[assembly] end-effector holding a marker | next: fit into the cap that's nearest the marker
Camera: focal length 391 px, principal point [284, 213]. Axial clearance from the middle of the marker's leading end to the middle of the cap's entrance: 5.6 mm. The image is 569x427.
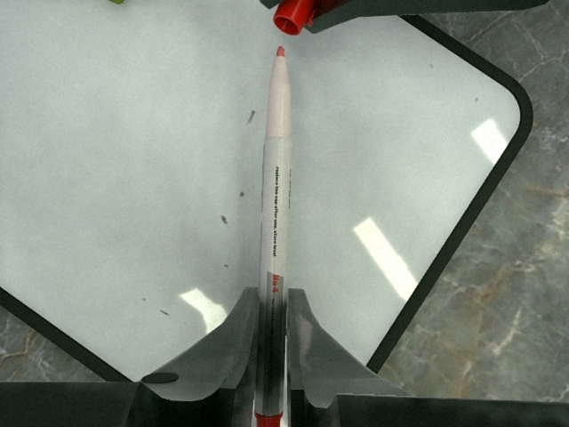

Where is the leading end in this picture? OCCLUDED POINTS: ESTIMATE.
[280, 46]
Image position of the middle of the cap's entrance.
[286, 25]
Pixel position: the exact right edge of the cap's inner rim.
[298, 32]
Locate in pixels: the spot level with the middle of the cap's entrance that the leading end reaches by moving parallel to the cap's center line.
[287, 32]
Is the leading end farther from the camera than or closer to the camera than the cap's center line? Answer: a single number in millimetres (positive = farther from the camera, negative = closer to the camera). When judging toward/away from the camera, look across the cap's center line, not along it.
4
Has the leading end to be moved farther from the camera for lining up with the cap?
No
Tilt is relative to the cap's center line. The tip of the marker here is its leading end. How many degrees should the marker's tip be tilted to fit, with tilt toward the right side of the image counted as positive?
22.5°
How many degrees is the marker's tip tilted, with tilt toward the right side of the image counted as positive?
-22.5°
